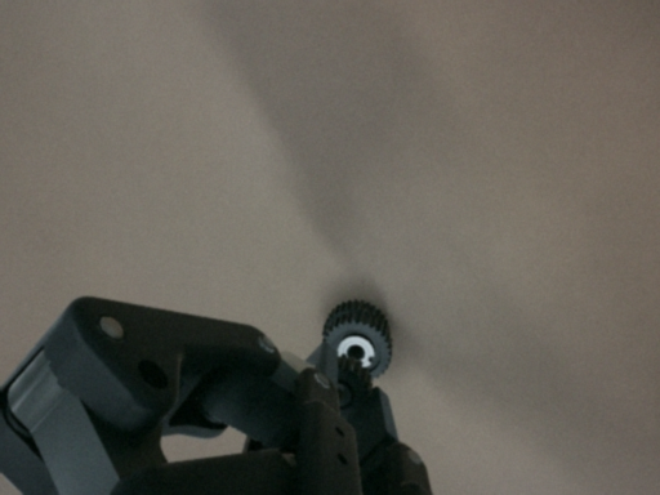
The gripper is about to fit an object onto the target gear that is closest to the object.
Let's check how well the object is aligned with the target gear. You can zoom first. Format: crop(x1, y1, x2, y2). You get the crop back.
crop(230, 240, 420, 430)
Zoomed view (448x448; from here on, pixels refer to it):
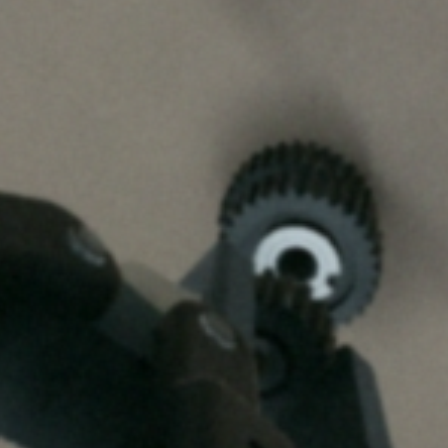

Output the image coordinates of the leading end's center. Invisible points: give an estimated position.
[265, 328]

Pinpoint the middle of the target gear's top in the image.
[296, 266]

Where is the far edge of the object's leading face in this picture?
[250, 387]

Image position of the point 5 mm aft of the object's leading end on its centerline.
[260, 346]

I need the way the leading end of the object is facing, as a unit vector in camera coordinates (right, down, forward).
[0.18, -0.28, 0.94]

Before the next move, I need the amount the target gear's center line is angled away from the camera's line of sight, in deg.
30°

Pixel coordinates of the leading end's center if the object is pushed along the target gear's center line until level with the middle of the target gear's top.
[296, 214]

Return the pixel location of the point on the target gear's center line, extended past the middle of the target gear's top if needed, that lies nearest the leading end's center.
[267, 389]

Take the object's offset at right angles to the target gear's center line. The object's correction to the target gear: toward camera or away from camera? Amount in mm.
Away from camera, 11 mm.

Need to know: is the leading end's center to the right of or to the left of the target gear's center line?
left
